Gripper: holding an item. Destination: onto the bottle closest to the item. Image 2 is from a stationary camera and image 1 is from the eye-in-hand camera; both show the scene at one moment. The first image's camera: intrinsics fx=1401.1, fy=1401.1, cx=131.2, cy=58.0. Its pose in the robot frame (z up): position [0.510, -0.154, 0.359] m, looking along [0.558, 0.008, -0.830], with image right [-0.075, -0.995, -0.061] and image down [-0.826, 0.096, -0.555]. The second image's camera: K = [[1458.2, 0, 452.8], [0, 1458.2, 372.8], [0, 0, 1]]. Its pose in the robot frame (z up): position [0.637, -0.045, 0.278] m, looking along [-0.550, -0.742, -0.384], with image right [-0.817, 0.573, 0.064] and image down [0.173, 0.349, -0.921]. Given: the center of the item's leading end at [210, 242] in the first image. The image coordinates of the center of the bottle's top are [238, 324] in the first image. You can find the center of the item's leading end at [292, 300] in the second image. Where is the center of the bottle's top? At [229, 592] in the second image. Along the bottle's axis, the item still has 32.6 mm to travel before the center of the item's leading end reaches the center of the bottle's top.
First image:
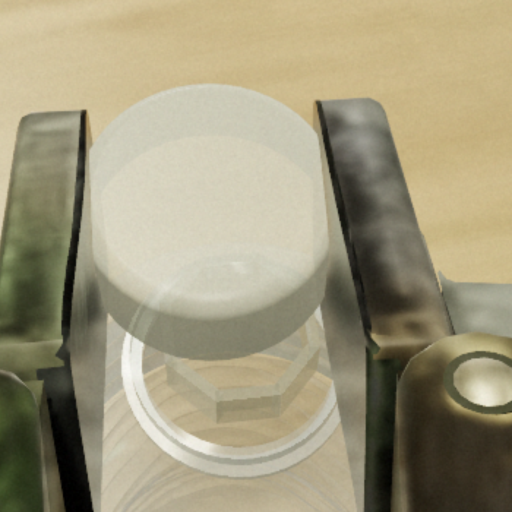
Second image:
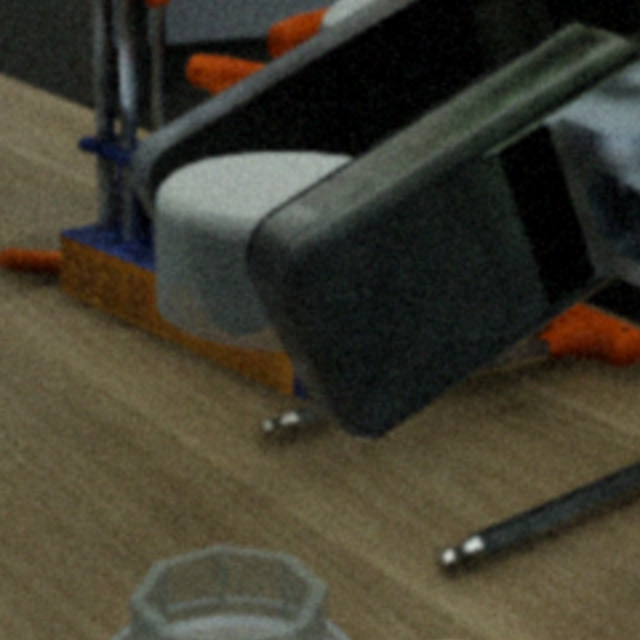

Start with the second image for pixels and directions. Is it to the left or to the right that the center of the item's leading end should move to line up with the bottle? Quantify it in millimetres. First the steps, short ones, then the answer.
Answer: Leading end at [292, 300], bottle at [229, 592]
Gap along the axis ≈ 32.6 mm
Pushed straight on, it lands at [286, 596]
Its miss has a component of 56.3 px to the right
Scale that way ≈ 9.77 px/mm
Offset = 56.3 / 9.77 = 5.8 mm
Final answer: 5.8 mm left

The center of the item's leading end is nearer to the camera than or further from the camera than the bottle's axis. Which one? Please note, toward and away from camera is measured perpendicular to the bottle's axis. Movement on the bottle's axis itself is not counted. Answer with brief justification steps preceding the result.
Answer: The second image: leading end at [292, 300], bottle at [229, 592]
The first image: leading end at [210, 242], bottle at [238, 324]
Let g be the gap along the axis, d the offset away from the second image's camera, and s the offset to the right in the second image
s ≈ 5.8 mm
In the second image it looks 27.3 mm out along the axis: 0.85 g + 0.52 d - 0.01 s = 27.3
In the first image it looks -2.9 mm across the axis (right is positive): 0.93 d - 0.36 s = -2.9
Solving: g = 32.7 mm, d = -0.9 mm
Final answer: Nearer
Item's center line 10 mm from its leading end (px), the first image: [207, 194]
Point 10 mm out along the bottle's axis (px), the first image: [238, 290]
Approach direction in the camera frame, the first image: [0.06, 0.55, 0.83]
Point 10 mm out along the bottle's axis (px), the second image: [230, 506]
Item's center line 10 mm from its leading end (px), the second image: [294, 198]
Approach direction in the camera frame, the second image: [-0.06, 0.92, 0.38]
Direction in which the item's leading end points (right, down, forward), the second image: [-0.06, 0.92, 0.40]
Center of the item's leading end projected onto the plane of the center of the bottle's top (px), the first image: [214, 363]
